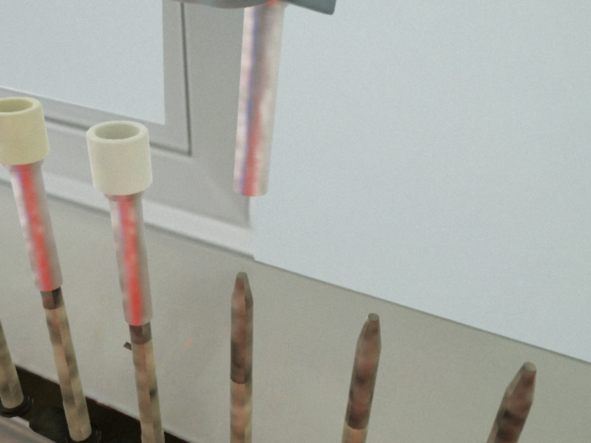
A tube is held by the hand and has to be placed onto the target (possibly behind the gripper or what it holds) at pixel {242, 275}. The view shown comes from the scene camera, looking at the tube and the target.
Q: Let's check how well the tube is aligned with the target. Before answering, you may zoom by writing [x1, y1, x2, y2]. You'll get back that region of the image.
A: [150, 70, 390, 310]
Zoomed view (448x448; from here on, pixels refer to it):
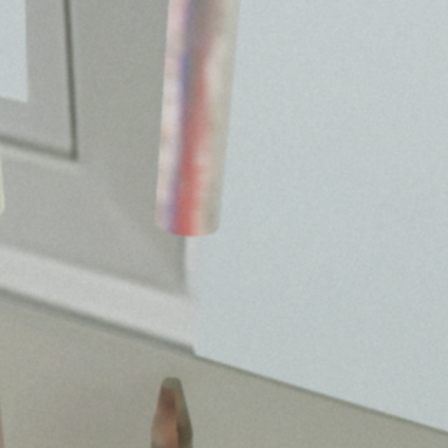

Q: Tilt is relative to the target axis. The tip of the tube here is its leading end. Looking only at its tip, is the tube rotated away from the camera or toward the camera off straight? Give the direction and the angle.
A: Toward the camera, 5°

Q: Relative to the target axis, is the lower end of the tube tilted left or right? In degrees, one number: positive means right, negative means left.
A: -3

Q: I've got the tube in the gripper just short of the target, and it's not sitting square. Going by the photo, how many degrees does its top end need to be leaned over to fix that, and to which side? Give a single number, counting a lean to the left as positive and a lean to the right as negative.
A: 3°

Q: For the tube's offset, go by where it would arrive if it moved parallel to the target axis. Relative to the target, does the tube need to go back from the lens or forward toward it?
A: Forward toward the lens, 3.8 mm.

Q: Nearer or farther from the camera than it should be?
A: farther

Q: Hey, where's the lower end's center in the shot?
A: [187, 223]

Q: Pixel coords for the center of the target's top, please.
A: [171, 382]

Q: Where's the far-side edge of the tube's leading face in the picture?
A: [187, 211]

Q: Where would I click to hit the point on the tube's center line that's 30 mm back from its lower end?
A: [199, 64]

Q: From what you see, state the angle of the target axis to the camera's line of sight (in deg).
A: 54°

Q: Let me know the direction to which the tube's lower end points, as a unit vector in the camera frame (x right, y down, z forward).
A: [-0.11, 0.90, 0.43]

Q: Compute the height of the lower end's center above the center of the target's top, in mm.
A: 33.8 mm

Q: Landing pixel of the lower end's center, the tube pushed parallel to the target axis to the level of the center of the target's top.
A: [185, 371]

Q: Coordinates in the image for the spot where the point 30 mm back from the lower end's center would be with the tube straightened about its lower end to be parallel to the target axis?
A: [189, 68]
